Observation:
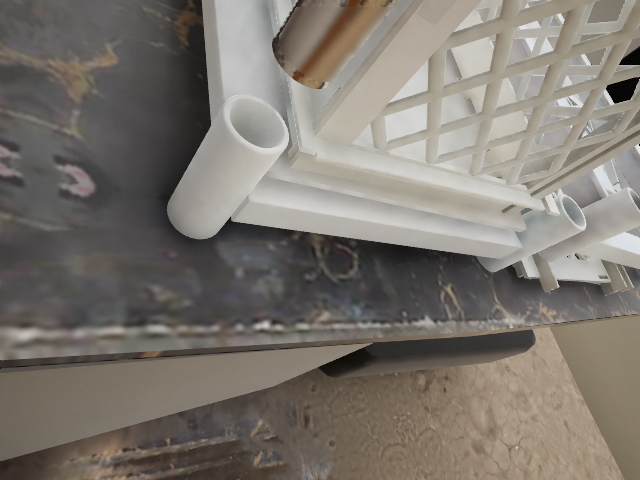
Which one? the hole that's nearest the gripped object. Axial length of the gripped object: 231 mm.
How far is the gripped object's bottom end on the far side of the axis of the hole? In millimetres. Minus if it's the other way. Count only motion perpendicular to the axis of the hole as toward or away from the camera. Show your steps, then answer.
Leading end at (303, 59), hole at (257, 122)
Gap along the axis ≈ 28.0 mm
Pushed straight in, it lands at (250, 137)
Its miss has a component of 15.9 px toward the camera
Scale that way ≈ 2.46 px/mm
Offset = 15.9 / 2.46 = 6.5 mm
=> -6.5
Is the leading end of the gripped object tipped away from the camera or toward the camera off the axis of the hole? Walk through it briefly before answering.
Leading end at (303, 59)
10 mm back along its center line: (328, 25)
If it were straight, that would be at (328, 23)
The difference has a component of 1.3 px toward the camera
At about 2.35 px/mm, that's 1.3 / 2.35 = 0.6 mm
Its upper end leans asin(0.6 / 10) = 3° that way, so its leading end points away from the camera
=> away
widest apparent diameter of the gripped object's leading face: 73 px
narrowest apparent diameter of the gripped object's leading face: 41 px
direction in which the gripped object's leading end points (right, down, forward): [-0.53, 0.39, 0.75]
